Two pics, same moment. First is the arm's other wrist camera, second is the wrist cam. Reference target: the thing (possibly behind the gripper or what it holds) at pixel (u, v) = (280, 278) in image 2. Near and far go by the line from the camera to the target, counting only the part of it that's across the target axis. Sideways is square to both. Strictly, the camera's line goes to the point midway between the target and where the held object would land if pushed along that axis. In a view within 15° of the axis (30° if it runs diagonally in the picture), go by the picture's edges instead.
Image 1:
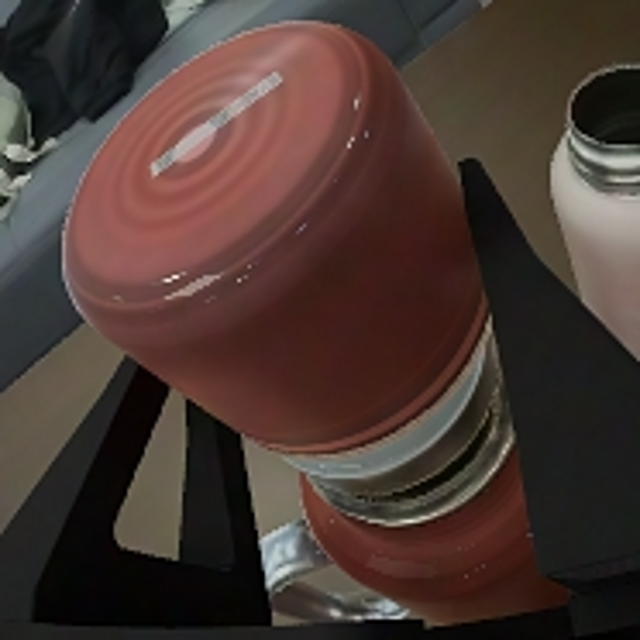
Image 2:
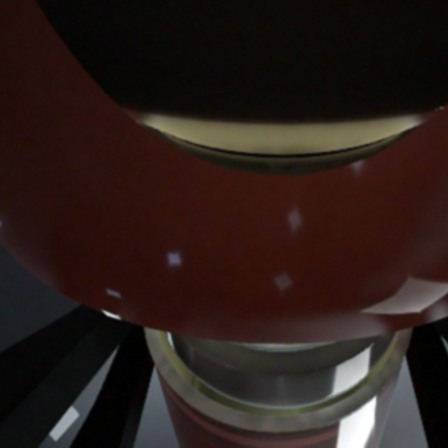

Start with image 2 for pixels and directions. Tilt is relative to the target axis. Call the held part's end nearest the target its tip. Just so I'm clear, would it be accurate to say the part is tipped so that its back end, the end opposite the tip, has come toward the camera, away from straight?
Yes
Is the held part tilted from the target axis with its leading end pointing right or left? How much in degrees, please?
left, 1 degree
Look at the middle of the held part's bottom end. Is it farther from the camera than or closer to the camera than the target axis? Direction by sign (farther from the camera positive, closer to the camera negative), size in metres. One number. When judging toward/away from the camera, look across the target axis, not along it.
0.0063
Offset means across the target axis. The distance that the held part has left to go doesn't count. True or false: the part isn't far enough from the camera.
False
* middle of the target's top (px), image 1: [358, 354]
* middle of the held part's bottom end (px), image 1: [341, 306]
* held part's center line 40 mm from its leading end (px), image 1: [228, 179]
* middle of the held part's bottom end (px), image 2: [279, 278]
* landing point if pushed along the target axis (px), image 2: [279, 255]
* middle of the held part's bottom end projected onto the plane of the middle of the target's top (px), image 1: [359, 329]
